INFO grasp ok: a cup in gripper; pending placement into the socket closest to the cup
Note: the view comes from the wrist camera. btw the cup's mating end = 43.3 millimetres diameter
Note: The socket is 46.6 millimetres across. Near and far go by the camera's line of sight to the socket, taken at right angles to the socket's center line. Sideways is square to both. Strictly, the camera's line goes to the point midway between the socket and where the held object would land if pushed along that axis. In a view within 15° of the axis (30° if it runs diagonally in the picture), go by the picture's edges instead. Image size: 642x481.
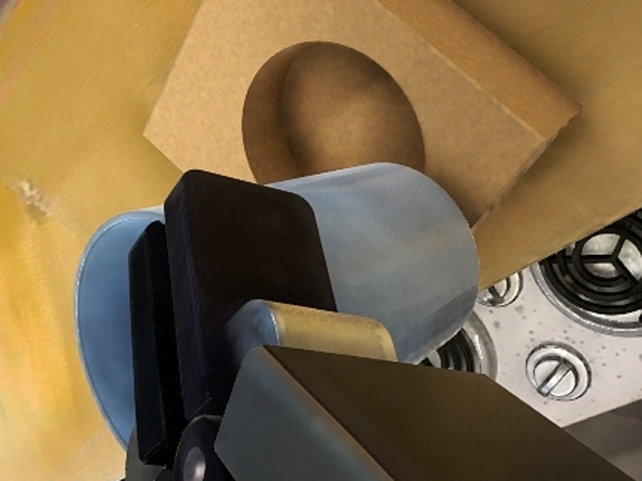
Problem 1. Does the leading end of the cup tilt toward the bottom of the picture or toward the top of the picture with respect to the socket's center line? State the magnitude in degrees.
down, 11°
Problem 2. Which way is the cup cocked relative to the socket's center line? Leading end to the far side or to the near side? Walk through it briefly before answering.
If it were straight, the cup would be seen about 37° from end-on
It's seen about 38° from end-on
Its tail end leans 38 - 37 = 1° to the far side, so its leading end points to the near side
Answer: near side
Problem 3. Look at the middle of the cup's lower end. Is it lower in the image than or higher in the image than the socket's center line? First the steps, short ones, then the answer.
Leading end at [395, 257], socket at [327, 146]
Gap along the axis ≈ 4.0 mm
Pushed straight in, it lands at [403, 249]
Its miss has a component of 127.8 px toward the bottom of the picture
Scale that way ≈ 4.56 px/mm
Offset = 127.8 / 4.56 = 28.0 mm
Answer: lower
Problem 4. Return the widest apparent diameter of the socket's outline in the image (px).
212 px
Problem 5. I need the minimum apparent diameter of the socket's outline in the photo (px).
172 px
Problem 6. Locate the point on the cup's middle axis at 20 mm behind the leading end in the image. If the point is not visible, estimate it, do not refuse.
[338, 282]
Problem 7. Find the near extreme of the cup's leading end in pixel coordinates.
[464, 211]
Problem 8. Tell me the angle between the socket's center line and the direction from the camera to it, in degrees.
36°
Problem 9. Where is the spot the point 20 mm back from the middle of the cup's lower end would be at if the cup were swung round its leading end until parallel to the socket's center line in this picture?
[350, 297]
